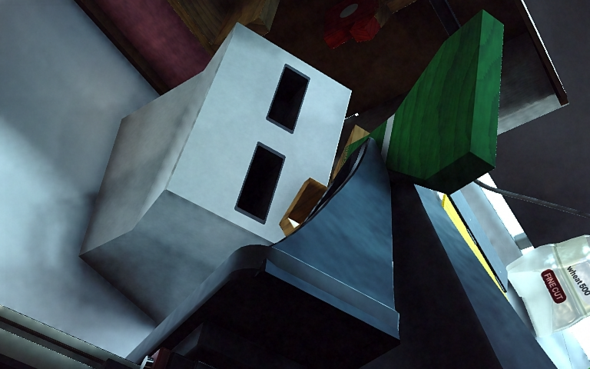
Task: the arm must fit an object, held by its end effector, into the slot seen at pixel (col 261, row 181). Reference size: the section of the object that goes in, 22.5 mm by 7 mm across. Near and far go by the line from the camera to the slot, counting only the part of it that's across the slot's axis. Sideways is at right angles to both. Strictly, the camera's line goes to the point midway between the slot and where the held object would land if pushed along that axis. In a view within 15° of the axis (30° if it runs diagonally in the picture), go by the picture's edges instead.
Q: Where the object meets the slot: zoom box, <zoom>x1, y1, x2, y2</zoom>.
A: <zoom>180, 9, 540, 369</zoom>
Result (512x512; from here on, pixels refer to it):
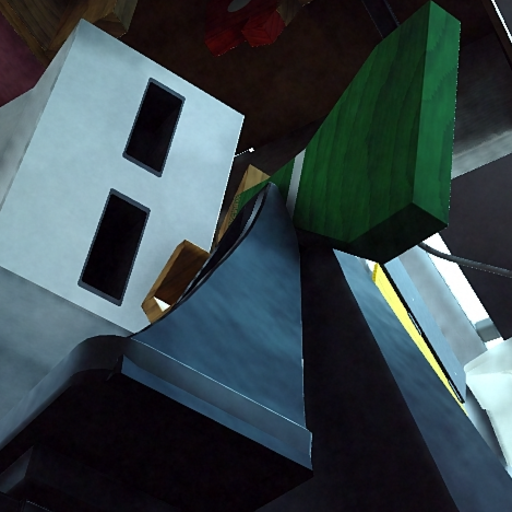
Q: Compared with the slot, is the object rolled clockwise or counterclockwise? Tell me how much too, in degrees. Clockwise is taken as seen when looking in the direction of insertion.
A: 0°
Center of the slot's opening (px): (115, 245)
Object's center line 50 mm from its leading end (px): (294, 209)
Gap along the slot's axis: 5.7 mm
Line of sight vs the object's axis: 38°
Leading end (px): (153, 312)
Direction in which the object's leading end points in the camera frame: [-0.51, 0.42, 0.75]
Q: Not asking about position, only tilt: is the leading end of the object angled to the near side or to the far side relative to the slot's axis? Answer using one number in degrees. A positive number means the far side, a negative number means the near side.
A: -1
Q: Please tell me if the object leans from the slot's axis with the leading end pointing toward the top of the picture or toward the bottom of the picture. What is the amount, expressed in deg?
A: Up, 1°
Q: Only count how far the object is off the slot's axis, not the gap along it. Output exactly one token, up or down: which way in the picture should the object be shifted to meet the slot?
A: up
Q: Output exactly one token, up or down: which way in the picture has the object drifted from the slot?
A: down
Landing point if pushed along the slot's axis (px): (141, 322)
